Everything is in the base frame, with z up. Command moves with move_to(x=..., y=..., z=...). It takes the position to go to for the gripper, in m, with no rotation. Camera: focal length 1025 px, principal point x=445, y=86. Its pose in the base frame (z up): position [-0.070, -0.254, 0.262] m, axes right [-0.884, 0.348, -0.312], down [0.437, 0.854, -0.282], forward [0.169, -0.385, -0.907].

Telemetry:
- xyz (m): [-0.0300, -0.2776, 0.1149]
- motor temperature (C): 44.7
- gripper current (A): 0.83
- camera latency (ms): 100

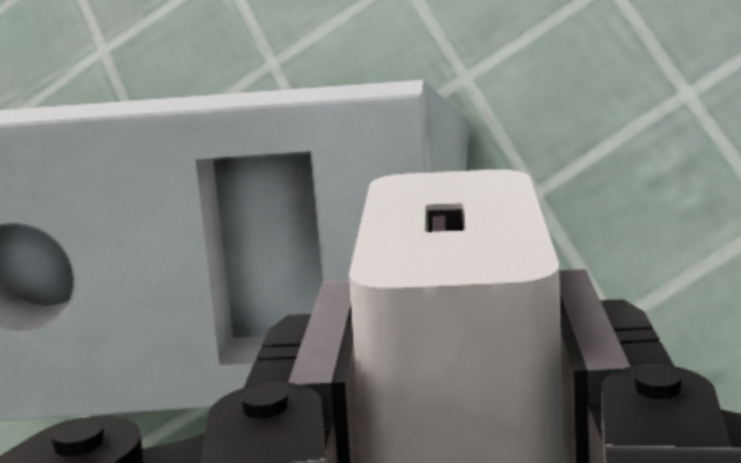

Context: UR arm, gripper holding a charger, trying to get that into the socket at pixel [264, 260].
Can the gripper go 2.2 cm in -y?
move_to(x=-0.0300, y=-0.2996, z=0.1149)
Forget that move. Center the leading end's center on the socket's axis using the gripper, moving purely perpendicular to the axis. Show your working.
Now at [-0.0300, -0.2776, 0.1149]
Move by [0.0441, -0.0055, 0.0082]
x: -0.0300 + 0.0441 = 0.0141
y: -0.2776 - 0.0055 = -0.2831
z: 0.1149 + 0.0082 = 0.1231
So: move_to(x=0.0141, y=-0.2831, z=0.1231)
